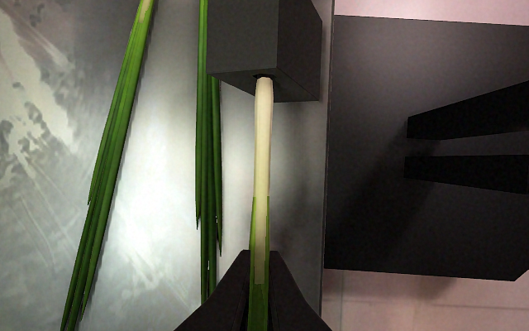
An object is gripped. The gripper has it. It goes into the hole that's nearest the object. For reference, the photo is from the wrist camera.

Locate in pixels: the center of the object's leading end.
(264, 77)
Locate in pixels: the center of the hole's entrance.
(264, 76)
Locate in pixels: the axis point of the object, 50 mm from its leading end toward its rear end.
(261, 206)
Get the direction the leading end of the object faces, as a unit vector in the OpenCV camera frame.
[0.03, -0.99, 0.17]
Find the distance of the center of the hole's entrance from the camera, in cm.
12.5 cm
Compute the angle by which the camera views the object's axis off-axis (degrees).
64°
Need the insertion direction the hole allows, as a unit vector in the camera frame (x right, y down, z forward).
[0.04, -1.00, -0.02]
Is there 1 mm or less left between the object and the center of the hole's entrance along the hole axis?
Yes
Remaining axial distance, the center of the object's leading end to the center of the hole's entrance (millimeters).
0.2 mm
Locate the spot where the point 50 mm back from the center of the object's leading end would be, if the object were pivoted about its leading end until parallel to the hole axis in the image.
(260, 205)
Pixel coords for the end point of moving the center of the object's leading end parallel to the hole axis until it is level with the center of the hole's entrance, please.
(264, 76)
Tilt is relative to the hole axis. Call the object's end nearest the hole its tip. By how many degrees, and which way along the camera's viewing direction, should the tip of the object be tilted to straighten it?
11° toward the camera
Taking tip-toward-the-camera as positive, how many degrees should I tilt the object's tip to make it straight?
11 degrees
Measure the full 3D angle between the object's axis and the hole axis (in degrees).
11°
